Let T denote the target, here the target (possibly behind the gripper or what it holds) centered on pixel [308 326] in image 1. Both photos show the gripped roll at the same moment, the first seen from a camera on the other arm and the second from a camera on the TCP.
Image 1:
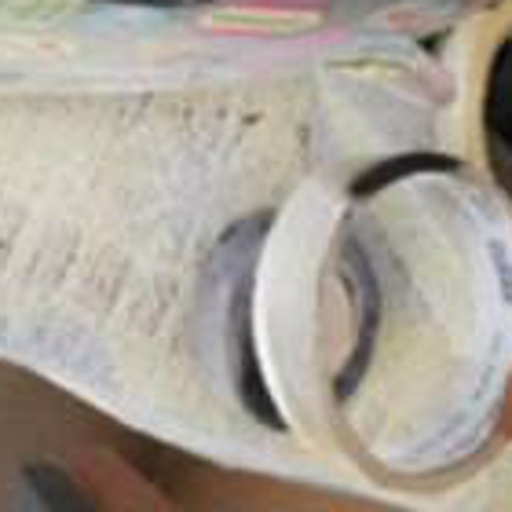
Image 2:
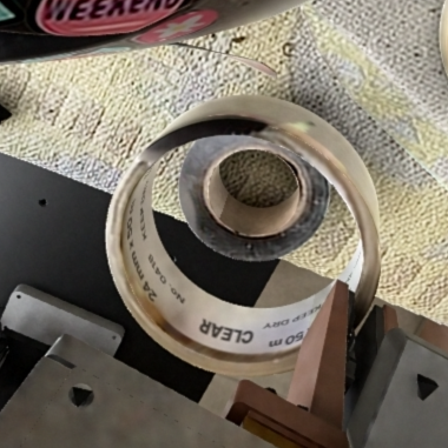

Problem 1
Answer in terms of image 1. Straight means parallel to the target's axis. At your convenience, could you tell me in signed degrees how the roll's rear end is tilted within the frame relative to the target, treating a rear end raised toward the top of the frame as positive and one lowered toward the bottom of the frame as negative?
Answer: +4°
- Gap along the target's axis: 30.9 mm
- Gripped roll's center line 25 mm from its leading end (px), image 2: (242, 245)
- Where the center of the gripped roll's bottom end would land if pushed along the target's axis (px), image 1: (319, 289)
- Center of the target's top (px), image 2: (253, 193)
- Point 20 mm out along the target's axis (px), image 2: (248, 220)
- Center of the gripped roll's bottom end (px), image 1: (382, 310)
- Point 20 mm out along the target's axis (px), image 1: (346, 342)
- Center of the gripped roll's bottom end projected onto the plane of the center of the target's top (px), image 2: (262, 168)
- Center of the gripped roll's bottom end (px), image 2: (255, 209)
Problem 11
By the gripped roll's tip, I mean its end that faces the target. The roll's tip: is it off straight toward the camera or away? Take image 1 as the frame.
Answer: Away, by 6°.
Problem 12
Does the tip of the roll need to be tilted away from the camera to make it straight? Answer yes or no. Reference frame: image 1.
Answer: no
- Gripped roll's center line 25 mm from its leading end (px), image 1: (436, 322)
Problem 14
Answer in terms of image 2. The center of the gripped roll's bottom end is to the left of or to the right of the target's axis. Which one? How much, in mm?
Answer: Right, 2.0 mm
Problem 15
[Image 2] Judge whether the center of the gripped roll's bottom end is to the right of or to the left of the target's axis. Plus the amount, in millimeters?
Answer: Right, 2.0 mm
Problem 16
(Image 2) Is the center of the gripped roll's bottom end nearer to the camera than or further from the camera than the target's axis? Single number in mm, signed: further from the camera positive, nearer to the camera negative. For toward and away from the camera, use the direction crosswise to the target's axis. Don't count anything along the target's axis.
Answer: -12.6
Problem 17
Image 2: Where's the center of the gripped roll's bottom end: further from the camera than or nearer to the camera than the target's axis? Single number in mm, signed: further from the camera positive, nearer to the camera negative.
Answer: -12.6
